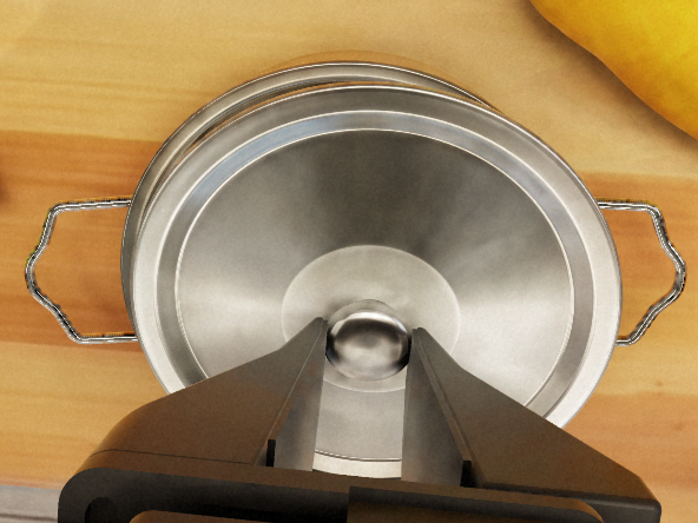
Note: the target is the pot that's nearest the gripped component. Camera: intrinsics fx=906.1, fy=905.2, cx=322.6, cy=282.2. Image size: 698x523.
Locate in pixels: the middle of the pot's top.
(347, 290)

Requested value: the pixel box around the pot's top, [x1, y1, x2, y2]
[119, 60, 581, 472]

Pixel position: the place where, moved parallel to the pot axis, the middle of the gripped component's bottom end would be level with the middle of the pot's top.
(371, 291)

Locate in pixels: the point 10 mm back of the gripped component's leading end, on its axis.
(368, 339)

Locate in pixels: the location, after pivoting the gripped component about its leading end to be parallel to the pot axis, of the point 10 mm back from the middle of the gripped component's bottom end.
(370, 336)

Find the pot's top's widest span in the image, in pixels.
464 px

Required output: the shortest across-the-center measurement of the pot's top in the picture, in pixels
410 px

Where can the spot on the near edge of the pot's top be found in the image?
(358, 59)

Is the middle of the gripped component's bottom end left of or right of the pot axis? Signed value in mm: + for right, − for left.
5.2

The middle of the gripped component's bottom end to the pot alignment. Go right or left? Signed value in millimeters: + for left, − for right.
5.2

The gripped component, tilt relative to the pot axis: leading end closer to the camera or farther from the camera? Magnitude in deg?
closer, 4°

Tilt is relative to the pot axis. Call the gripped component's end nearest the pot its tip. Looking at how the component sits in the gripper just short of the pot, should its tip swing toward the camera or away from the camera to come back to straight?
Its tip should swing 4° away from the camera.

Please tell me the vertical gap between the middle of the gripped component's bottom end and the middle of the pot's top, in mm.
8.6 mm

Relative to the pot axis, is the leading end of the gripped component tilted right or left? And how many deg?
right, 1°

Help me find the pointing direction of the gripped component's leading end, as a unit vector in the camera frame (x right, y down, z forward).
[0.09, -0.53, 0.85]

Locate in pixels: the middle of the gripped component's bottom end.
(370, 311)

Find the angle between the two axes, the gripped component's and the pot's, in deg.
5°
